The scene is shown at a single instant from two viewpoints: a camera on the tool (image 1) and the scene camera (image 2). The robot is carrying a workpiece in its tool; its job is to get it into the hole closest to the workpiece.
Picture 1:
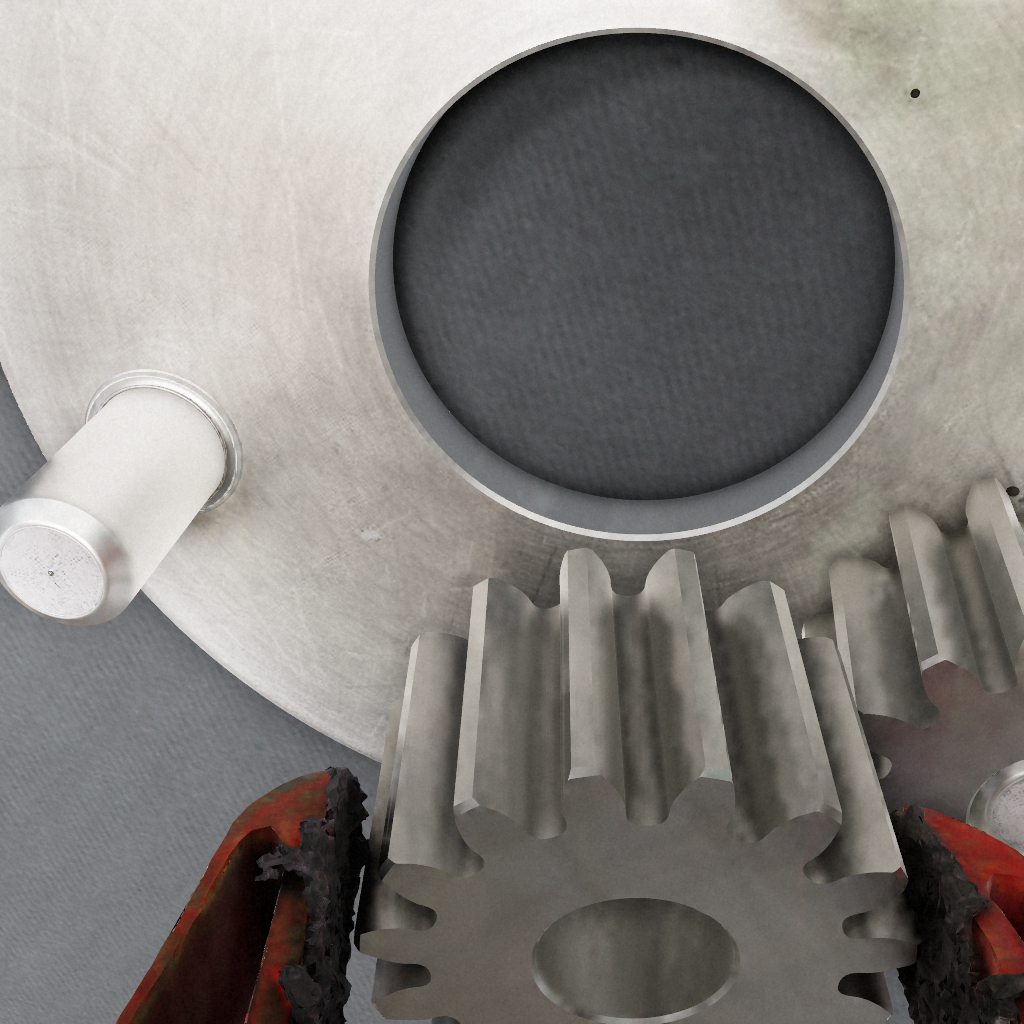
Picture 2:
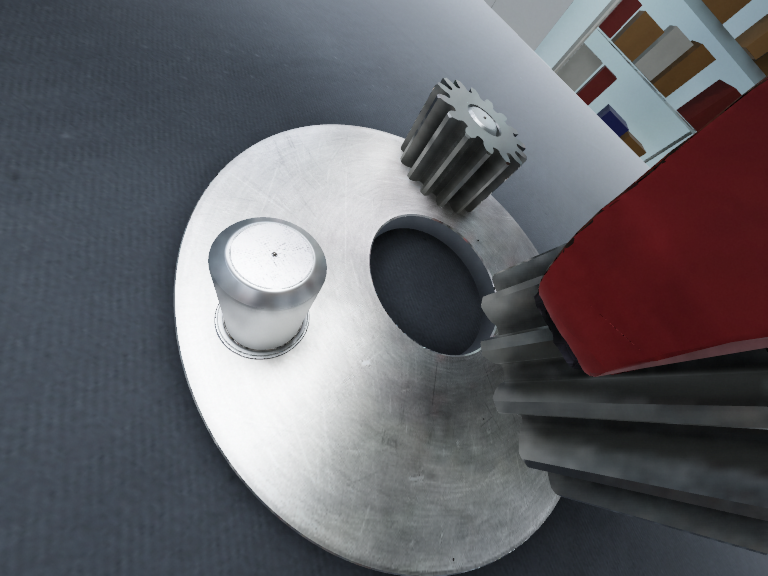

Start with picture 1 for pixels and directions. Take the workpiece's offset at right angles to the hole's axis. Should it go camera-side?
Yes.

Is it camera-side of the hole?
No.

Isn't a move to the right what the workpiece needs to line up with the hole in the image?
No

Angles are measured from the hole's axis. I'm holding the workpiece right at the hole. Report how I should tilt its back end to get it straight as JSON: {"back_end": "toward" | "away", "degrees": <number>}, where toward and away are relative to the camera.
{"back_end": "toward", "degrees": 2}

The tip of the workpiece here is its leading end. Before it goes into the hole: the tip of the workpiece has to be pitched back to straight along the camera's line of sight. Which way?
Away from the lens

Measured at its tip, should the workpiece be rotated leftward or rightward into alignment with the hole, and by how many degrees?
Rightward, 8°

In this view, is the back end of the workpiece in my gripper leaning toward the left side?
No

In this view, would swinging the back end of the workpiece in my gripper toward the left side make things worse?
No
